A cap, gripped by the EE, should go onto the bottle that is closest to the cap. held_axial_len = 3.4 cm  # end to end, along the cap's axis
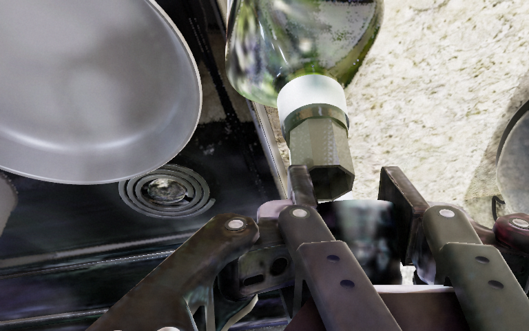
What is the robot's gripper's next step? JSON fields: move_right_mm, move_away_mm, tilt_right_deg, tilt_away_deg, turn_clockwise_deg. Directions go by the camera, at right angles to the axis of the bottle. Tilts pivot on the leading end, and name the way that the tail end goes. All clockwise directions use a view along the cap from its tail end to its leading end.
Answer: {"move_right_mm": -8.5, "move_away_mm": 8.5, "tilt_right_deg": 7, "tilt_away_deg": -23, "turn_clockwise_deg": 0}
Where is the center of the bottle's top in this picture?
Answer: (323, 184)
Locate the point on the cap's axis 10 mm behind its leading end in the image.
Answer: (352, 235)
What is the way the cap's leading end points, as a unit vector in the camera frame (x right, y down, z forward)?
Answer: [-0.01, -0.96, 0.27]
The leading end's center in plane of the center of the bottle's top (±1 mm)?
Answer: no
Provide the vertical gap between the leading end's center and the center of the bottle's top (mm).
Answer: 18
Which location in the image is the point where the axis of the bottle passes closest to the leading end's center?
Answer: (329, 223)
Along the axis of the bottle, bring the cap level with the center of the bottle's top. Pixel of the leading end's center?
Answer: (343, 167)
